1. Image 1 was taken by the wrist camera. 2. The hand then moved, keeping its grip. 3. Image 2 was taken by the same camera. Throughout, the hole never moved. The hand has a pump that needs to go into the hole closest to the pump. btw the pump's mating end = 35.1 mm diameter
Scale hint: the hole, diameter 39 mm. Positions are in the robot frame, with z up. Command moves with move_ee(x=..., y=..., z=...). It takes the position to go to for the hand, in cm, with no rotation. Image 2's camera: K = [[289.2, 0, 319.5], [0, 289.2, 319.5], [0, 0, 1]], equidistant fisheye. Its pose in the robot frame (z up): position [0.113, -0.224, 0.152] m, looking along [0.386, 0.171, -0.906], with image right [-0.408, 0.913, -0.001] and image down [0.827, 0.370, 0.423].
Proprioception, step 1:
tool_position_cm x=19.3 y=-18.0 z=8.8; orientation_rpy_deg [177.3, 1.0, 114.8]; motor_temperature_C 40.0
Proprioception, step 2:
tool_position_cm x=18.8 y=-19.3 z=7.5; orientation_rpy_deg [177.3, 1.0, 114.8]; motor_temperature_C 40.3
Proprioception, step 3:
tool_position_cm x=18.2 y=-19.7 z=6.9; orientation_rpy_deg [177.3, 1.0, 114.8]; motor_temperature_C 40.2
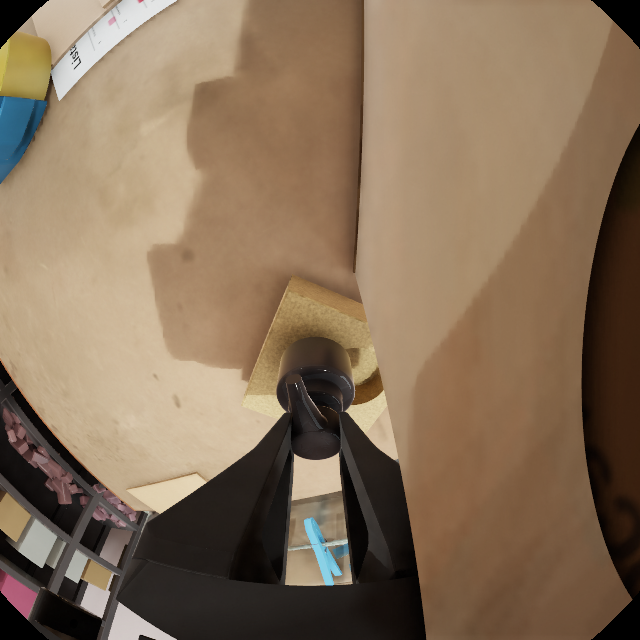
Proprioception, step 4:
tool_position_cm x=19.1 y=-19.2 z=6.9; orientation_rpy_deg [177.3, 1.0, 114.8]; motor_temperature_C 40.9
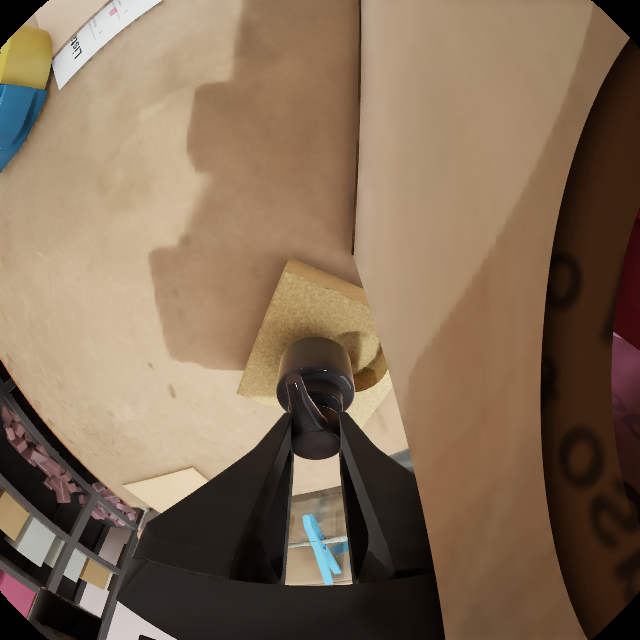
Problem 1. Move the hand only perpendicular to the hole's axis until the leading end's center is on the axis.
move_ee(x=18.6, y=-17.3, z=6.9)
